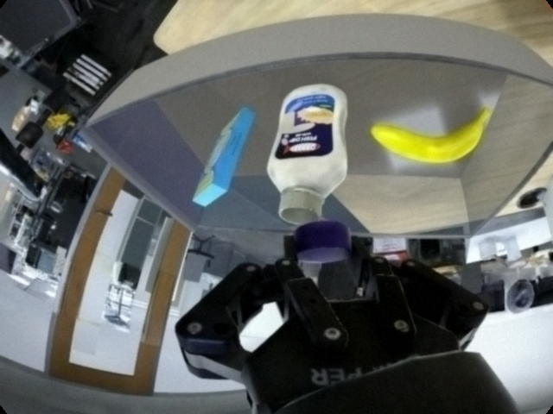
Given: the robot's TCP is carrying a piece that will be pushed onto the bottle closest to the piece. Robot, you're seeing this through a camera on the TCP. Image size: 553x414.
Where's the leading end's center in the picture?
x=321, y=232
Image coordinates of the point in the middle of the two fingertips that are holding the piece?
x=319, y=247
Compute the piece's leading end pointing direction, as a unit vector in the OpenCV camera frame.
[0.01, -0.89, 0.46]
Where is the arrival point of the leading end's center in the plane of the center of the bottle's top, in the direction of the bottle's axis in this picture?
x=323, y=205
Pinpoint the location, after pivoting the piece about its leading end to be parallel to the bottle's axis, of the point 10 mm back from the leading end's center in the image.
x=319, y=245
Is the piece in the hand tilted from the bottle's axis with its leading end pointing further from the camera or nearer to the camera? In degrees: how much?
0.3° further
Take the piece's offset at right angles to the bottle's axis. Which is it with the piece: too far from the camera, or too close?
Too close to the camera, 26 mm.
